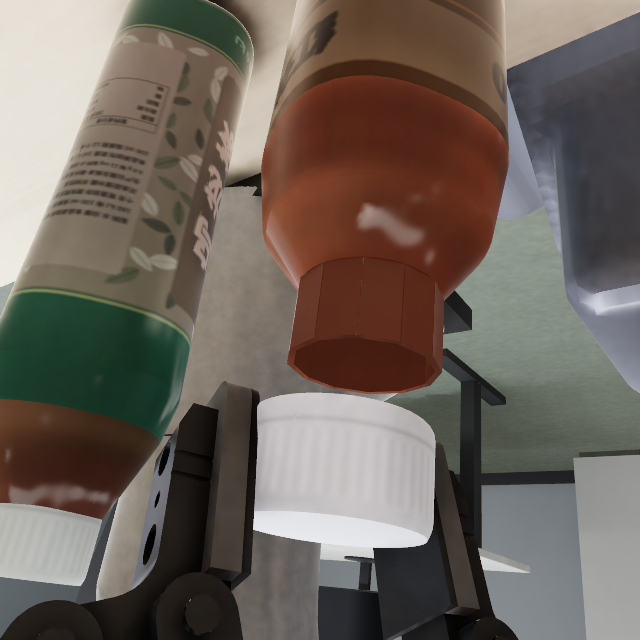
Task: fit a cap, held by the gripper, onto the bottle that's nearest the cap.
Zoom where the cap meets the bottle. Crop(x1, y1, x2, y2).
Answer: crop(170, 240, 520, 590)
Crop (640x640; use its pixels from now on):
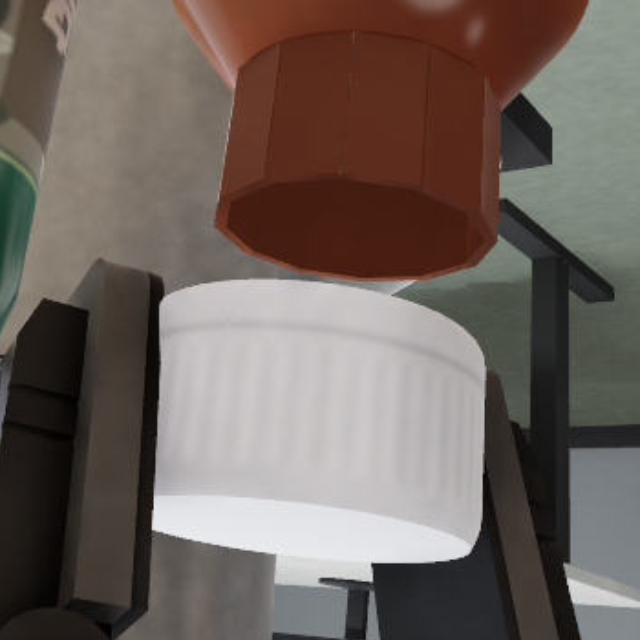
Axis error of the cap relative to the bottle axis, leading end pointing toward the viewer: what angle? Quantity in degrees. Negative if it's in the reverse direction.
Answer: -1.6
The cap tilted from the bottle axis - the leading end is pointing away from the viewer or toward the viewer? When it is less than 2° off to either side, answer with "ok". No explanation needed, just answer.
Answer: ok
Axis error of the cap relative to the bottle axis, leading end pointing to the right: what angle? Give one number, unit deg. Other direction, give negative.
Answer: -0.3
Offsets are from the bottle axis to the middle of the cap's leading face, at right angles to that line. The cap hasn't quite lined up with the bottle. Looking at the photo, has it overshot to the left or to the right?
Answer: It has overshot to the left.
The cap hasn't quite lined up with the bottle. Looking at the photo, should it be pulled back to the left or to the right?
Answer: It should be pulled back to the right.
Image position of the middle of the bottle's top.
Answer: (352, 233)
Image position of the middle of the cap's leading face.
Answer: (310, 339)
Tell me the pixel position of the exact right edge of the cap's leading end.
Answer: (482, 356)
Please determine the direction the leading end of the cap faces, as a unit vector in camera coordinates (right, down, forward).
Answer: [0.11, -0.88, 0.46]
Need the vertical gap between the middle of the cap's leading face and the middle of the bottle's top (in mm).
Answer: 13.0
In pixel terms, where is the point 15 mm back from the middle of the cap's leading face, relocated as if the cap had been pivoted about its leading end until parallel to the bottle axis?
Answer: (296, 475)
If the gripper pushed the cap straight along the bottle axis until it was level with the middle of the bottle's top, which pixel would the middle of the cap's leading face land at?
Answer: (321, 232)
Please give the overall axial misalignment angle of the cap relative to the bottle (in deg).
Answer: 1.6
